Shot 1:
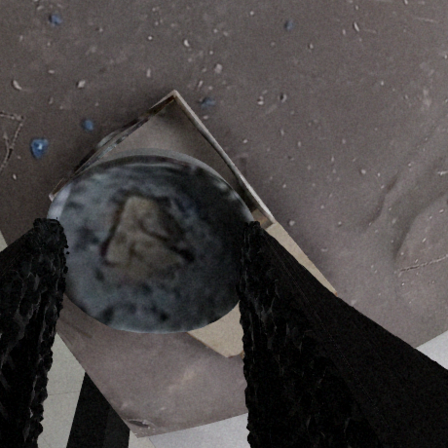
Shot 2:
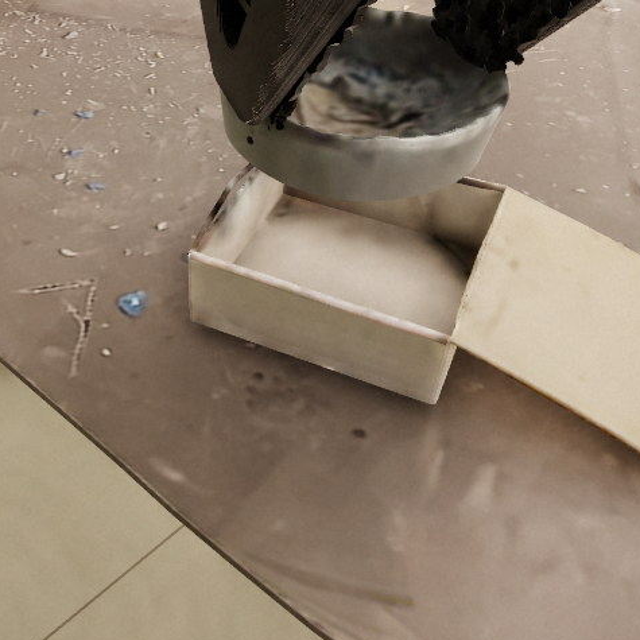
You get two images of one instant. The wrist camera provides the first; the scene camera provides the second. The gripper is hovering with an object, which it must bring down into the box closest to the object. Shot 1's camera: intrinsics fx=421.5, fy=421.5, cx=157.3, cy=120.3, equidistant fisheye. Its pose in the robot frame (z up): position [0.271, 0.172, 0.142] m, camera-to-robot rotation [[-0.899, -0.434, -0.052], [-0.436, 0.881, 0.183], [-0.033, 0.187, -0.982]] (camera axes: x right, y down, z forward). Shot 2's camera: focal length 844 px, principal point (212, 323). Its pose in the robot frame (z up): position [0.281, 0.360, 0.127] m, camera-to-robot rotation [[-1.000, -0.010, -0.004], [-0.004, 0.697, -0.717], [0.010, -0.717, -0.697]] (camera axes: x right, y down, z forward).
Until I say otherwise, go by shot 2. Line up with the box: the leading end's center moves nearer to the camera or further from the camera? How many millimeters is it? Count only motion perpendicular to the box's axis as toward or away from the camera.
0.6 mm nearer

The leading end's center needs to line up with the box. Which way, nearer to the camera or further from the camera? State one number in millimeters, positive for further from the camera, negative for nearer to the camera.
-0.6

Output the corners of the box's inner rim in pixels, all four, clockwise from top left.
(287, 132), (507, 189), (450, 336), (191, 254)

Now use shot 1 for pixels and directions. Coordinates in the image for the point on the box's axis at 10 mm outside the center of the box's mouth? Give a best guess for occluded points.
(162, 226)

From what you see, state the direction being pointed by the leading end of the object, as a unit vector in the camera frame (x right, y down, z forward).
[0.02, -0.20, 0.98]

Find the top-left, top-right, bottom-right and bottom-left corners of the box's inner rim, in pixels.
(50, 196), (175, 98), (274, 224), (152, 305)

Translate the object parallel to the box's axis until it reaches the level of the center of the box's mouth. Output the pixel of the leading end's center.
(154, 204)

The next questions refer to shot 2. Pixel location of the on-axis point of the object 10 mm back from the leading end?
(358, 82)

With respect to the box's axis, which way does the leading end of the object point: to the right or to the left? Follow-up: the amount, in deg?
1° left

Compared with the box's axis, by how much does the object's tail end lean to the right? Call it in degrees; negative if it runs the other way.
1

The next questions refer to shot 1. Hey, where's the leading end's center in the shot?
(151, 233)

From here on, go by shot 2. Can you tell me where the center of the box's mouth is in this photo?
(357, 220)

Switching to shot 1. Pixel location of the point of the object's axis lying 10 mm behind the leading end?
(149, 252)

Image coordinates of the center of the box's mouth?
(163, 213)

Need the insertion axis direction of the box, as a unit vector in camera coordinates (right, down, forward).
[0.03, -0.19, 0.98]

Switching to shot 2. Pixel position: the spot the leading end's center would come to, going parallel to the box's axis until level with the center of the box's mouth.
(338, 216)

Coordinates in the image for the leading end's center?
(351, 130)
